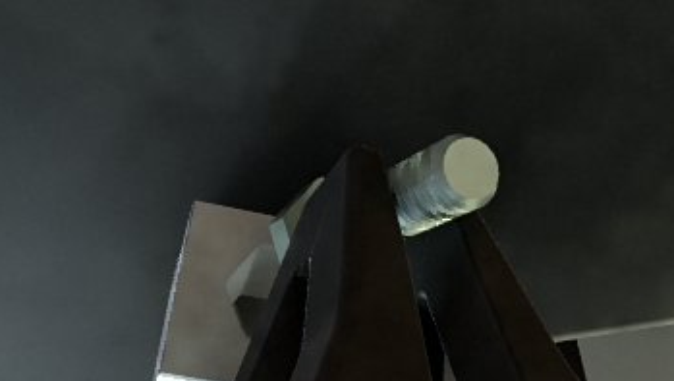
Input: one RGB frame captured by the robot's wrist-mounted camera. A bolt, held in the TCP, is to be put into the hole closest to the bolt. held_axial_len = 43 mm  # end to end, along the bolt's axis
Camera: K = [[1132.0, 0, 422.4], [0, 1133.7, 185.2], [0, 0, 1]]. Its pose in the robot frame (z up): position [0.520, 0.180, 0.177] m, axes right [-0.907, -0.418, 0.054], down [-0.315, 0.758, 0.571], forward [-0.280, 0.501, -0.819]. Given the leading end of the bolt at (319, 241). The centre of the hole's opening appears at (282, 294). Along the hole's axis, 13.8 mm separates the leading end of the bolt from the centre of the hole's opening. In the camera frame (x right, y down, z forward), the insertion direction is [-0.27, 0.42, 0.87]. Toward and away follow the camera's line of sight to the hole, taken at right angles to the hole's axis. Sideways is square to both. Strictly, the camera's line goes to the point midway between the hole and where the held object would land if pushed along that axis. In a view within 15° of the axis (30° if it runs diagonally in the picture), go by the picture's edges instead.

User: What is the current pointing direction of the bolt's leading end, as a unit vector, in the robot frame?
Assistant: [0.10, 0.79, -0.60]
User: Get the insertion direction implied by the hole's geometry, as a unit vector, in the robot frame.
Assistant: [-0.12, 0.87, -0.49]
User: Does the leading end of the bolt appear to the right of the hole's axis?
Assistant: Yes
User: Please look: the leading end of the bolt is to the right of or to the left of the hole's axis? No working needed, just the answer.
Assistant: Right
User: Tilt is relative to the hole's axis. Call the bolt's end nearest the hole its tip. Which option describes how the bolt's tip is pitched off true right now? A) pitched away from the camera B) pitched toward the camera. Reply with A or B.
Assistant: A
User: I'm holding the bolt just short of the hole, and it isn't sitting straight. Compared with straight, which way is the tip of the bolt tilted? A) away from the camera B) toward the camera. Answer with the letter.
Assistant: A
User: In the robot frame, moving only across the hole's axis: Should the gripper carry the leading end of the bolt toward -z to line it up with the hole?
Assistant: No
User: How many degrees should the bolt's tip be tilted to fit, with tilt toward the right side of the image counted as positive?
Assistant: 14°
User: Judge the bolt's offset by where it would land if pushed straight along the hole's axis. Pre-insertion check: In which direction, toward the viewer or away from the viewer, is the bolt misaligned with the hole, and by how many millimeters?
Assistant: Away from the viewer, 3.9 mm
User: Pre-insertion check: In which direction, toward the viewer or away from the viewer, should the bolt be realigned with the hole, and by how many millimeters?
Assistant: Toward the viewer, 3.9 mm
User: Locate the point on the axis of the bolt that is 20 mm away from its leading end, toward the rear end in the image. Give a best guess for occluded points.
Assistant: (380, 212)
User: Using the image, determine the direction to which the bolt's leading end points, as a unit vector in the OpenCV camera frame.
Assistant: [-0.45, 0.22, 0.86]
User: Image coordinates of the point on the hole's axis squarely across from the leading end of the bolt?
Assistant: (298, 260)
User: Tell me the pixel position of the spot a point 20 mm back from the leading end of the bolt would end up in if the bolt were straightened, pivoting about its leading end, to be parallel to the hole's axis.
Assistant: (351, 181)
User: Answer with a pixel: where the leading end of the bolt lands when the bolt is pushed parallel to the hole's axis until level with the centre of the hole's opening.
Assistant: (301, 276)
